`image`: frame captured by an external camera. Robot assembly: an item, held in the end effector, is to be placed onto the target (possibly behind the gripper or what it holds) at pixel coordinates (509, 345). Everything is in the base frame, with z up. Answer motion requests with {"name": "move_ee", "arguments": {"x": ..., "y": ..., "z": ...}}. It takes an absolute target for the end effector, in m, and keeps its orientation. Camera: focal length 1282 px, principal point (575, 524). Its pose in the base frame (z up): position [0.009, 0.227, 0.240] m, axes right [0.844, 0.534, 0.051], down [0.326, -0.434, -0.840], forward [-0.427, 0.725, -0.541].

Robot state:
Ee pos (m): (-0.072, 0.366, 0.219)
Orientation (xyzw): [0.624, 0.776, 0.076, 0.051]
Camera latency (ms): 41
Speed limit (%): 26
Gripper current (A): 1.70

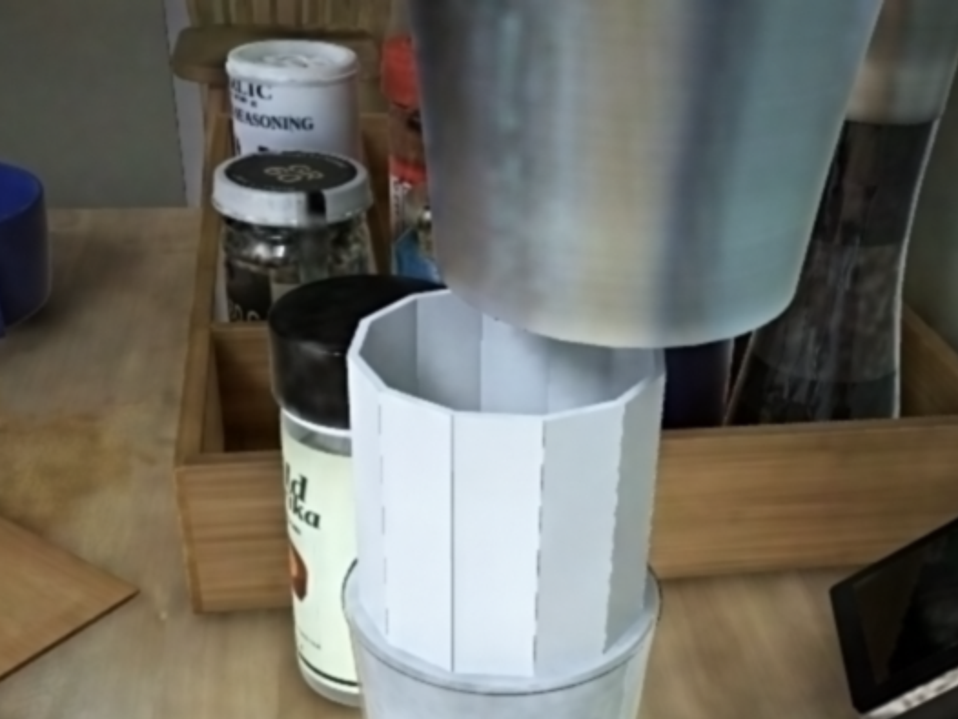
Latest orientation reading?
[0.624, 0.776, 0.076, 0.051]

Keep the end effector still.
{"name": "move_ee", "arguments": {"x": -0.072, "y": 0.366, "z": 0.219}}

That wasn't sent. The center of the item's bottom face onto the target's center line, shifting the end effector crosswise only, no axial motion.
{"name": "move_ee", "arguments": {"x": -0.080, "y": 0.354, "z": 0.219}}
